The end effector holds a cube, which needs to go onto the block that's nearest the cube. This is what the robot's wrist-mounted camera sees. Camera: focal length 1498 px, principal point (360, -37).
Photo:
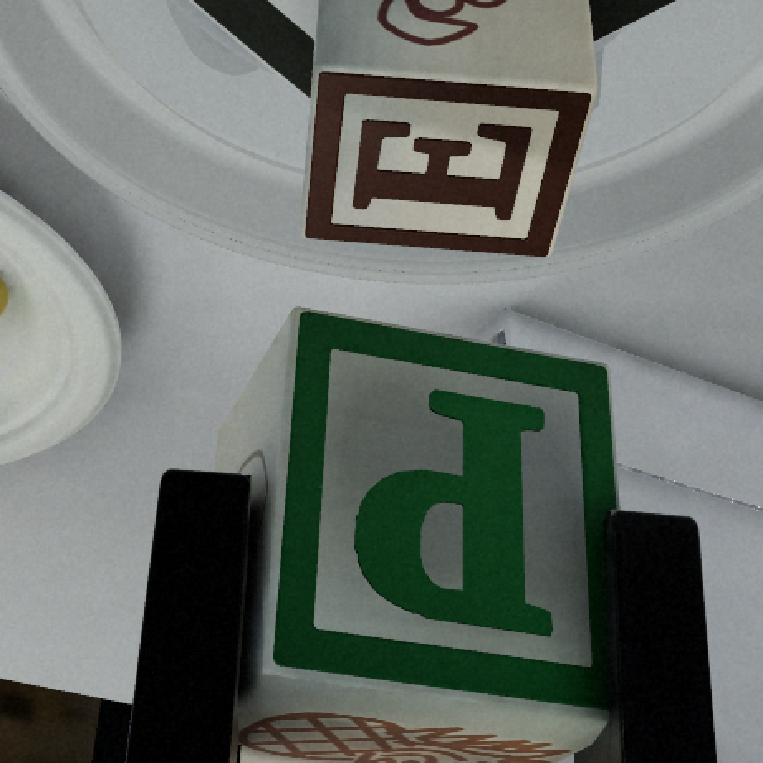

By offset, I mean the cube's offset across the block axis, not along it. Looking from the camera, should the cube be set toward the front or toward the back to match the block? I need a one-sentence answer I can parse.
It should be set toward the back.
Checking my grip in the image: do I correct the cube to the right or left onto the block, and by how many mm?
Right, 3.4 mm
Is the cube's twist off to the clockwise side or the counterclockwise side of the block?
clockwise
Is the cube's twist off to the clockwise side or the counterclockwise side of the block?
clockwise
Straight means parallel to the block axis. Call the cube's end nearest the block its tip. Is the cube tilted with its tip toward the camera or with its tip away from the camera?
It's tilted 7° with its tip toward the camera.
